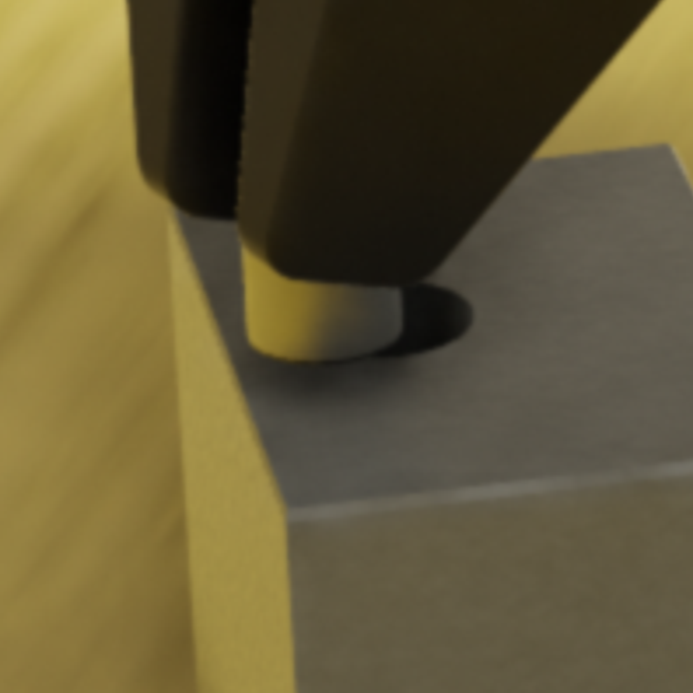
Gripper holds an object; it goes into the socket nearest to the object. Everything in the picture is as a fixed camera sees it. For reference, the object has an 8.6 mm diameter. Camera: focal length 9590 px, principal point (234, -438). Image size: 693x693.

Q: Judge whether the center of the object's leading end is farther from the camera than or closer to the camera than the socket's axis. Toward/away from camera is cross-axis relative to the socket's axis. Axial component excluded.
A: Closer
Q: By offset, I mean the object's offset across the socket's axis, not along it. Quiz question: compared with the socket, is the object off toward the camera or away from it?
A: Toward it
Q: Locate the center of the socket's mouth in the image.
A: (383, 319)
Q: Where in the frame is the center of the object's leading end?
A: (325, 336)
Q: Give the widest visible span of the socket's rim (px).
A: 182 px
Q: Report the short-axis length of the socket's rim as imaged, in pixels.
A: 77 px
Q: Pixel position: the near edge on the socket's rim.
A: (385, 357)
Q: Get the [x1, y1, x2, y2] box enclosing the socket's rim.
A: [292, 280, 474, 357]
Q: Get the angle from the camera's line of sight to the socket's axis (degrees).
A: 65.1°
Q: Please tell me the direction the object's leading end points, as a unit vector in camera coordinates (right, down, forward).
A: [0.05, 0.95, 0.32]
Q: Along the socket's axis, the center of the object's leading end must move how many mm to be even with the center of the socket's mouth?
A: 1.1 mm
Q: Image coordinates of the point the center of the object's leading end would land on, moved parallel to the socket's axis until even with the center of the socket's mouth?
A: (326, 353)
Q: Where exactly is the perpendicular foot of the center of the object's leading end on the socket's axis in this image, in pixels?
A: (382, 301)
